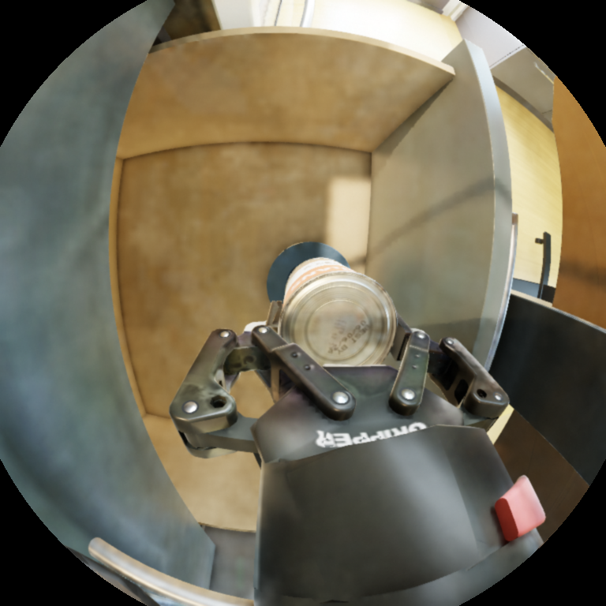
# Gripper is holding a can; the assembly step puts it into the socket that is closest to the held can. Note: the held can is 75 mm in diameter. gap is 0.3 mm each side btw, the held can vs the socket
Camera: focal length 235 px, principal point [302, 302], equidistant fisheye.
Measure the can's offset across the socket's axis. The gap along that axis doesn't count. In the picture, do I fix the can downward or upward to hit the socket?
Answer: Fix it downward in the picture.
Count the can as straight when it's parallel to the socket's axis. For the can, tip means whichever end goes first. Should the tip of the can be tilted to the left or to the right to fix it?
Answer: The tip should be tilted to the left.
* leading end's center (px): [320, 293]
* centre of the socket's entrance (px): [310, 286]
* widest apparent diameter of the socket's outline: 50 px
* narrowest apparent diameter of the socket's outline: 49 px
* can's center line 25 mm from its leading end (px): [323, 298]
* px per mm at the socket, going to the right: 0.7
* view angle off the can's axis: 14°
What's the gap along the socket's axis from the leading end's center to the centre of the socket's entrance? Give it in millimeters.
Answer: Unclear when looking along the axis: probably 90 to 126 mm. A side view would settle it.
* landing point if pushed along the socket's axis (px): [311, 278]
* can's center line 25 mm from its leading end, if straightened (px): [324, 298]
